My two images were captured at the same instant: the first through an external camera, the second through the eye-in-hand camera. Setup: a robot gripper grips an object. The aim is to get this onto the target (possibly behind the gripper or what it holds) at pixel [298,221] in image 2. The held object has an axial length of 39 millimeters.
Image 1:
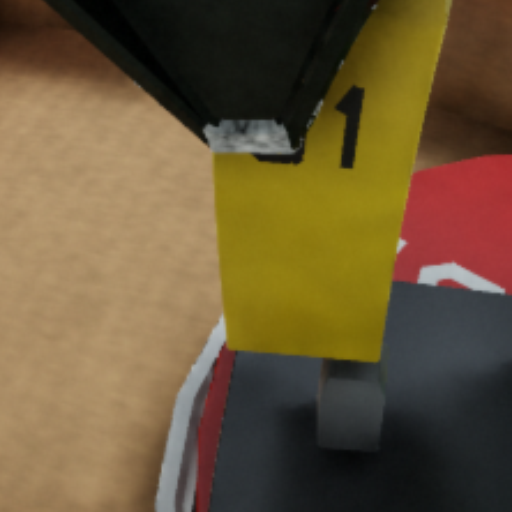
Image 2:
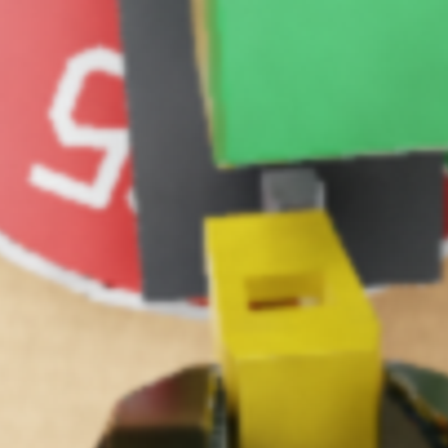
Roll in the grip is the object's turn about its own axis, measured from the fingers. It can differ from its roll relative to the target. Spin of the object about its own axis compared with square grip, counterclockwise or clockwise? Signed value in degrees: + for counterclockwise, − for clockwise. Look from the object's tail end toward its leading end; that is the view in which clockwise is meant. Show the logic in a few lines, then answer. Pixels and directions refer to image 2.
Across its leading end, its midline runs from (207, 274) to (326, 265)
Square in the fingers, that would run from (207, 272) to (326, 268)
So it's rolled about 2° counterclockwise
Answer: 2
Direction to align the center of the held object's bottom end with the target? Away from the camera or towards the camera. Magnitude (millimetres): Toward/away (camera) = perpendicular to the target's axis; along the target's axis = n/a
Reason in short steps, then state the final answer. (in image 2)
Image 2: leading end at (266, 270), target at (298, 221)
Image 1: leading end at (313, 295), target at (355, 358)
Let g be the gap along the axis, d the offset away from image 2's camera, and s the offset to the right in image 2
s ≈ -5.3 mm
In image 2 it looks 4.1 mm out along the axis: 0.32 g + 0.95 d + 0.06 s = 4.1
In image 1 it looks 5.6 mm out along the axis: 0.56 g - 0.17 d - 0.81 s = 5.6
Solving: g = 3.4 mm, d = 3.5 mm
Answer: 3.5 mm towards
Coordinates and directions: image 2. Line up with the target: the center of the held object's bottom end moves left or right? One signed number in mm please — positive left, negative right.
-5.3
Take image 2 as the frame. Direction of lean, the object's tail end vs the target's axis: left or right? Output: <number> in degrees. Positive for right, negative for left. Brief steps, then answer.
Leading end at (266, 270)
30 mm back along its center line: (296, 375)
If it were straight, that would be at (293, 377)
The difference has a component of 3.2 px right
At about 10.67 px/mm, that's 3.2 / 10.67 = 0.3 mm
Its tail end leans asin(0.3 / 30) = 1° that way, so its leading end points left
Answer: 1
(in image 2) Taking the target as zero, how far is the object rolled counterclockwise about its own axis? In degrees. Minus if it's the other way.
0
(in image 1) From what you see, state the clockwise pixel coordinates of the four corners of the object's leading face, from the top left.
(256, 232), (394, 246), (379, 364), (226, 351)
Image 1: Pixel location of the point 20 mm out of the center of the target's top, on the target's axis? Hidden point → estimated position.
(371, 208)
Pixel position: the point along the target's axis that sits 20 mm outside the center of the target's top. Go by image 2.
(320, 279)
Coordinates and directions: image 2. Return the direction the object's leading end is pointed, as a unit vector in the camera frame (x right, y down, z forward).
[0.01, -0.37, 0.93]
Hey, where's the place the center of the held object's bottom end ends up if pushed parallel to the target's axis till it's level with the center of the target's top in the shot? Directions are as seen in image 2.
(264, 260)
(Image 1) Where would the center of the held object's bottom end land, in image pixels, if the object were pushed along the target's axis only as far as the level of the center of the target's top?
(312, 317)
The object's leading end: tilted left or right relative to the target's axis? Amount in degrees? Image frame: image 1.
0°
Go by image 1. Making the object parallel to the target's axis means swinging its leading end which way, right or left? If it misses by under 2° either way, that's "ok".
ok
